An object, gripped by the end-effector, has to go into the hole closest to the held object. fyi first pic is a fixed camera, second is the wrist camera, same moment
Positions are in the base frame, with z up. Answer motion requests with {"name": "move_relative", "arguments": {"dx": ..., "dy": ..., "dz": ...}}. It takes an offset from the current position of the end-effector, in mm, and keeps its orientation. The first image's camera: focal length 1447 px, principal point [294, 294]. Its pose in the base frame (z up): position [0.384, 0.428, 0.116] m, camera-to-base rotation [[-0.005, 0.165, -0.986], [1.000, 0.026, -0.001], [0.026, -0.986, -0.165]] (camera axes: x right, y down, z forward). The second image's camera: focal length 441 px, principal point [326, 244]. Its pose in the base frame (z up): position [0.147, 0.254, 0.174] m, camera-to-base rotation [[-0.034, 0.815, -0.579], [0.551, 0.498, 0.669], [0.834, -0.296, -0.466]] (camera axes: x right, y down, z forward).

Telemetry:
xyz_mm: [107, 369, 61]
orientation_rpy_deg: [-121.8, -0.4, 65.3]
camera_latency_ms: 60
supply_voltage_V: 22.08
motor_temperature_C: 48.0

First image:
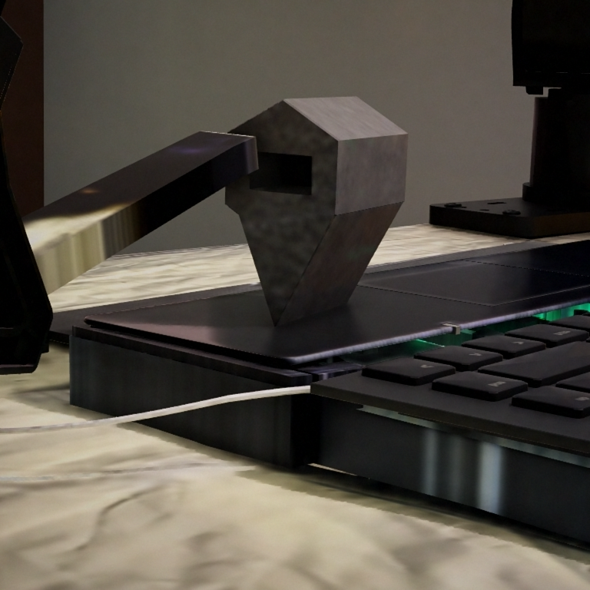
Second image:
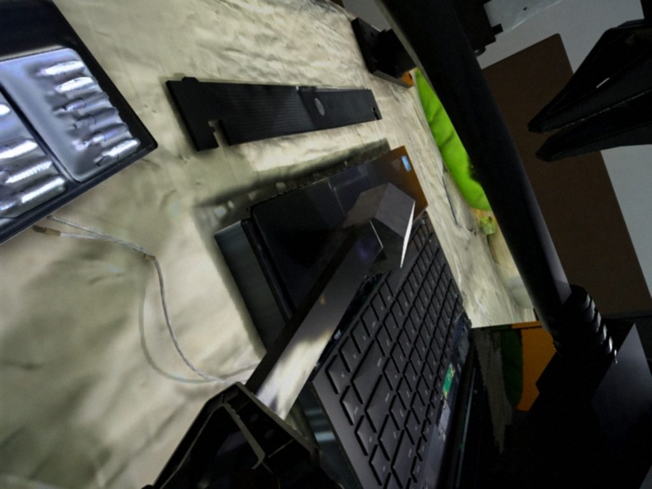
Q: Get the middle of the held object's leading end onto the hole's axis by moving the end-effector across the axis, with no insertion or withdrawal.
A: {"name": "move_relative", "arguments": {"dx": 5, "dy": 10, "dz": -6}}
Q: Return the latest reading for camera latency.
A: 60 ms
